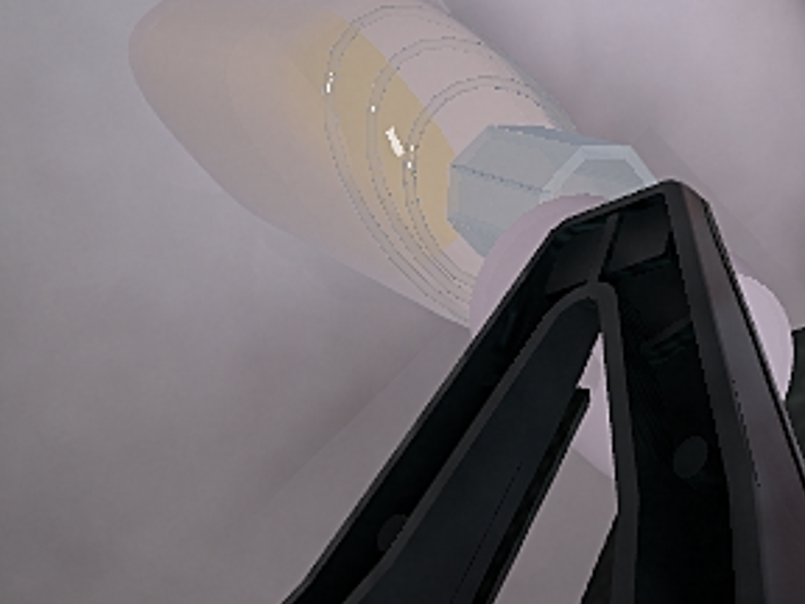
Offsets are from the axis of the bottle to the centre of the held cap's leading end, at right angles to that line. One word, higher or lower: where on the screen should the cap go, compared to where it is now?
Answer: higher

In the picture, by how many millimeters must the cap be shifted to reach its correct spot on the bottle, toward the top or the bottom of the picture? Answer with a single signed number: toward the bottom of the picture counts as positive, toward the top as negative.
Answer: -9 mm

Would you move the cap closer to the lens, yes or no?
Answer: No

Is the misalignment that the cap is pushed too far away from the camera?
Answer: No

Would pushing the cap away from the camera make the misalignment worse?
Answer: No

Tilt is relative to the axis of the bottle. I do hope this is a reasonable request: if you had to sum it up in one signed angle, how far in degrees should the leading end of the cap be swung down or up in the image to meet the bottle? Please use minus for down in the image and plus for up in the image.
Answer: -5°

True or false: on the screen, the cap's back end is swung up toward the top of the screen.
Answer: False

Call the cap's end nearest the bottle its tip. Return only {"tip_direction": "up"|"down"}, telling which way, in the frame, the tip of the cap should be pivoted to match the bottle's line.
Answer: {"tip_direction": "down"}
